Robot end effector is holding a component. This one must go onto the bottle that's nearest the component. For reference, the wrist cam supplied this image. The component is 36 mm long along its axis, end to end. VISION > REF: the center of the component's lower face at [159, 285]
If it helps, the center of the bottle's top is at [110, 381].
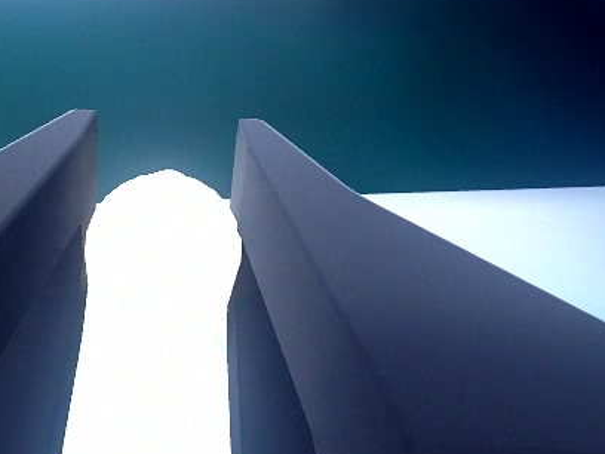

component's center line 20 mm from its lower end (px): [158, 238]
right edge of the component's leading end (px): [229, 273]
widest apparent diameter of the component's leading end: 142 px
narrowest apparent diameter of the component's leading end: 138 px
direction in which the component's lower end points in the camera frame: [-0.02, 0.37, 0.93]
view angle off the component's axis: 13.7 deg
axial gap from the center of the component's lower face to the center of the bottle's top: 19 mm
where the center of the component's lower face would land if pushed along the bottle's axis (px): [167, 355]
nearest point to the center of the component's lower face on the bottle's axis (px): [96, 313]
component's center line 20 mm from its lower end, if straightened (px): [149, 188]

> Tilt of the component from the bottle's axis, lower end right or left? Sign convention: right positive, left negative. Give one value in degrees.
-0.1

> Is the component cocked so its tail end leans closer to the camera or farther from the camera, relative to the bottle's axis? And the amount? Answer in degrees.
16.8 deg closer

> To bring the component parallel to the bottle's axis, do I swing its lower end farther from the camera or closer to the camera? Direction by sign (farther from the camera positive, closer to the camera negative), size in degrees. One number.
-16.8

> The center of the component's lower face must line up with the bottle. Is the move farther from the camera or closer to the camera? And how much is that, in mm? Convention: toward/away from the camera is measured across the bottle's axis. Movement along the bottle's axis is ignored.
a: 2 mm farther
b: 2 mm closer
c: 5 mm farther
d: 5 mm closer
b
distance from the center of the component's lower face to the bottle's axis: 8 mm
